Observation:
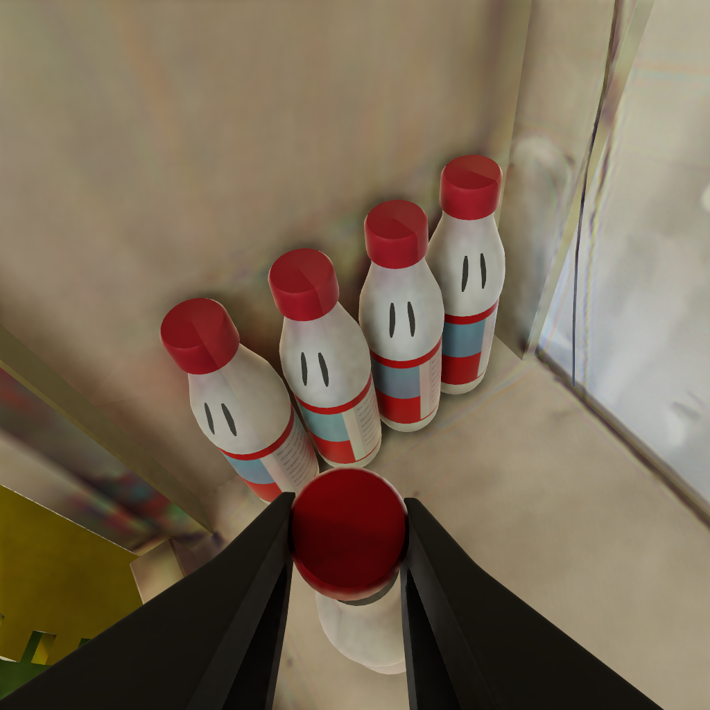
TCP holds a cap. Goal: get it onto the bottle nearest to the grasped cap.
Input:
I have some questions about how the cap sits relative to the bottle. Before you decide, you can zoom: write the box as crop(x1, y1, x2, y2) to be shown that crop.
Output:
crop(220, 450, 460, 690)
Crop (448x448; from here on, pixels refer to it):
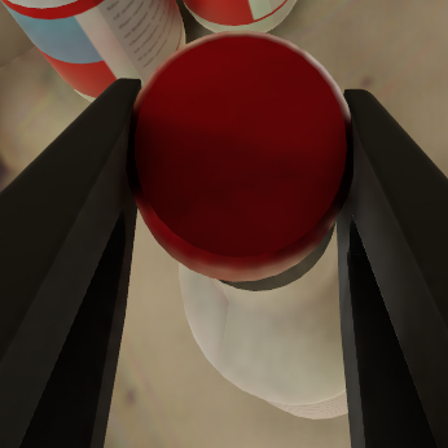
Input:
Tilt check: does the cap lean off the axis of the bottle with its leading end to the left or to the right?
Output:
Left
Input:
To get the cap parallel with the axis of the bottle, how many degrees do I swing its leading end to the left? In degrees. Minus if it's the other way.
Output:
-8
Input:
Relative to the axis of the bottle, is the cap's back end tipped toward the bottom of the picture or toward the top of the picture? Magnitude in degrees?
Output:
Down, 5°
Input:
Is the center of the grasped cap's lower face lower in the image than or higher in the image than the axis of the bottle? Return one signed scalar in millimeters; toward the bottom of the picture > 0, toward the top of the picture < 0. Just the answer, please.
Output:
-0.5
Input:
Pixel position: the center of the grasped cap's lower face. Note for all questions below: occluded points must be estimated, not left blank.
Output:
(239, 163)
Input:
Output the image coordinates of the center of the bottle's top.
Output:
(258, 203)
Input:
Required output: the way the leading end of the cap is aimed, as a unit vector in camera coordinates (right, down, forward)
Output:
[-0.02, 0.48, 0.87]
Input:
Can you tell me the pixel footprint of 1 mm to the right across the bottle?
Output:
7.4
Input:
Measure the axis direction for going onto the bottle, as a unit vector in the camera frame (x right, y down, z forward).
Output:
[0.11, 0.56, 0.82]
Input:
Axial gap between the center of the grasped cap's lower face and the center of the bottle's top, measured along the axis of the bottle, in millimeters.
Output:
Unclear when looking along the axis: probably 17 to 31 mm. A side view would help.
